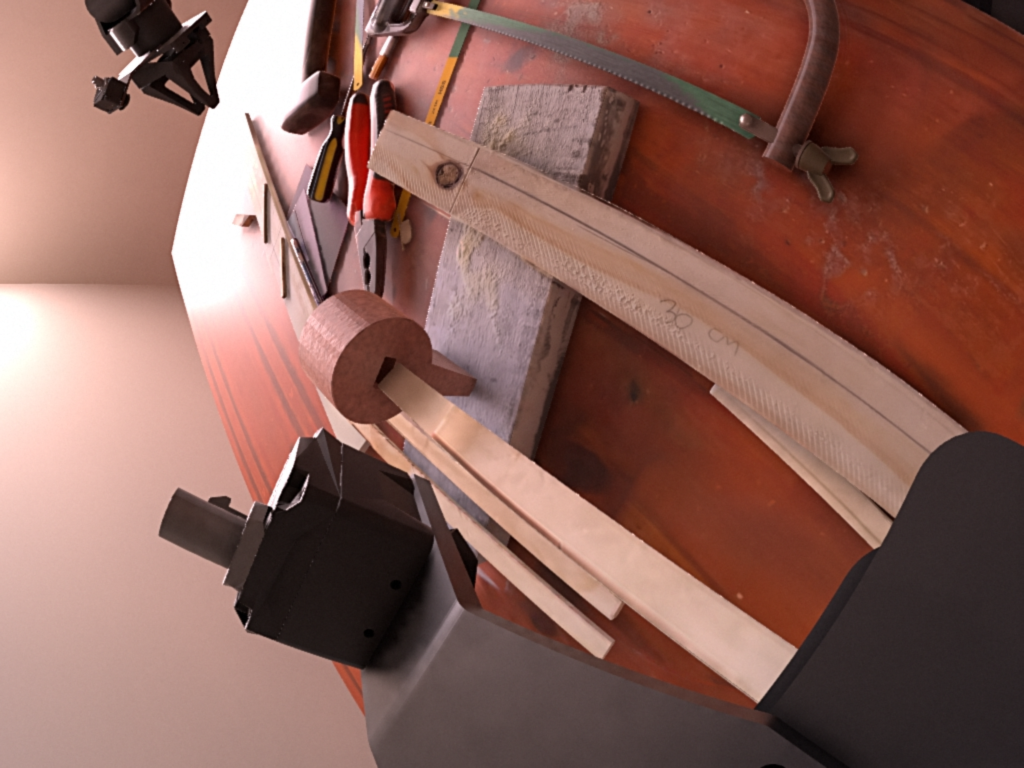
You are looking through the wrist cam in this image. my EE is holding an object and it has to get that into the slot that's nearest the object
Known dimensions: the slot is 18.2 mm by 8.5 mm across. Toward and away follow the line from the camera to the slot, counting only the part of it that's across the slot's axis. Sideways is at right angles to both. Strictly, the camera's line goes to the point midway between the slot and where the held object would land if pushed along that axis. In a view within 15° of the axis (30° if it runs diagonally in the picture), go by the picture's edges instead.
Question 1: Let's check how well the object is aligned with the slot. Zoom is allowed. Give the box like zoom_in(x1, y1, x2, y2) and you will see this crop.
zoom_in(350, 320, 470, 440)
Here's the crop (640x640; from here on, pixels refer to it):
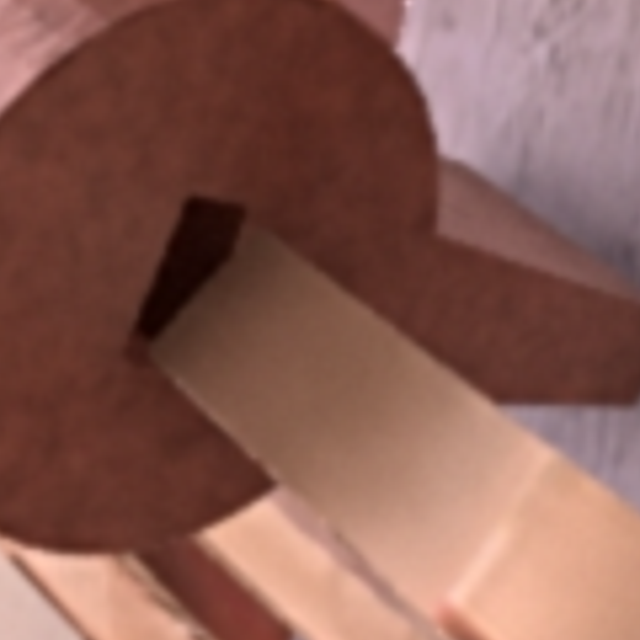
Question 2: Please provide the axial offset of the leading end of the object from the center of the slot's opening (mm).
0.6 mm
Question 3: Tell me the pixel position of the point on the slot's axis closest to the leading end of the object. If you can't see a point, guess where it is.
(189, 288)
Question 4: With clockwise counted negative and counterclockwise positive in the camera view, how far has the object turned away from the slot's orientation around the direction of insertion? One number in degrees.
-28°
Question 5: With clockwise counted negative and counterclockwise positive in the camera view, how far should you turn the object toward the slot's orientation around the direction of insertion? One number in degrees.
+28°
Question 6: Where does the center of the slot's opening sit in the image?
(186, 285)
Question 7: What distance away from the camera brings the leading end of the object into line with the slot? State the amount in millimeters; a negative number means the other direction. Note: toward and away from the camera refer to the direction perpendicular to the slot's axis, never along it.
-4.3
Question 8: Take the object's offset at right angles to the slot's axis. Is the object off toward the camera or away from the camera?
away from the camera
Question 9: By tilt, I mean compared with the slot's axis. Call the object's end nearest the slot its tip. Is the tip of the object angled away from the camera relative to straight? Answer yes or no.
yes
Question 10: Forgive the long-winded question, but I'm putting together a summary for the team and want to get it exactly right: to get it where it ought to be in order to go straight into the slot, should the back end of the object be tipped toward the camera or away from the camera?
Away
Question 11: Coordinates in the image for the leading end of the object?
(218, 305)
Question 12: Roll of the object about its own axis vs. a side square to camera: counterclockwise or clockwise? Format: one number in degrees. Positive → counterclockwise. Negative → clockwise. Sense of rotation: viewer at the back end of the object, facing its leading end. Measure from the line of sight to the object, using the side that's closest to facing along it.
-4
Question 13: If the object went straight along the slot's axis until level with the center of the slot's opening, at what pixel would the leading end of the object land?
(215, 302)
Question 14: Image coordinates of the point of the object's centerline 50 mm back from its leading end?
(471, 518)
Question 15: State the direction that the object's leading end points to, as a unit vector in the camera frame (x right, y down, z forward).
[-0.60, -0.36, 0.72]
